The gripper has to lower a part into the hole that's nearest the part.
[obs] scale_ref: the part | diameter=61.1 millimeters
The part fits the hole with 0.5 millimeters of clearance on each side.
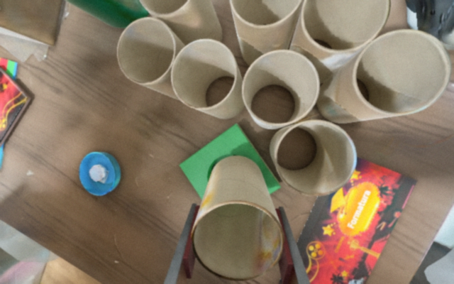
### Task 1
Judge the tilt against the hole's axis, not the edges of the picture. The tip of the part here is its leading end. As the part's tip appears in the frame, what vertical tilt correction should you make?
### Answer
Tip tilted down

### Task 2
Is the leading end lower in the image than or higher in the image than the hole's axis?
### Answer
higher

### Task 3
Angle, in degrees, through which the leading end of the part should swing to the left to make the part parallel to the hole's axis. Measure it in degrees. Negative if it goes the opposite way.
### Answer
-8

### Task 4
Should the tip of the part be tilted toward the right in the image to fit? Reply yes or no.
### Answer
yes

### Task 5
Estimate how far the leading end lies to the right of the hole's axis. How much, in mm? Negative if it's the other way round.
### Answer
10.9

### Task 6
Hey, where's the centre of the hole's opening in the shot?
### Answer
(230,178)

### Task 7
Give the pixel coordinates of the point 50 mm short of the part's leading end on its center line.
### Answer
(236,204)

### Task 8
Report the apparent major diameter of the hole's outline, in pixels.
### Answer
49 px

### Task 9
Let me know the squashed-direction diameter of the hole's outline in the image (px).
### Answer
46 px

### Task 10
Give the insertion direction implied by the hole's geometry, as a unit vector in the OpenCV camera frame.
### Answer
[0.19, -0.04, 0.98]

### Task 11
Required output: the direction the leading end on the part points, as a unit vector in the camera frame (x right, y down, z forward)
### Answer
[0.05, -0.22, 0.98]

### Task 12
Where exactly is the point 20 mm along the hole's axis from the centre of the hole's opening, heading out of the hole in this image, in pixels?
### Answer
(227,182)

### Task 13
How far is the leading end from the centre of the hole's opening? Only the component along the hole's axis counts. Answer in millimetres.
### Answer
Unclear at this size: roughly 15 to 40 mm. A closer look would help.

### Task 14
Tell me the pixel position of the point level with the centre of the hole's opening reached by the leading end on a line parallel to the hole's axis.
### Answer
(238,176)
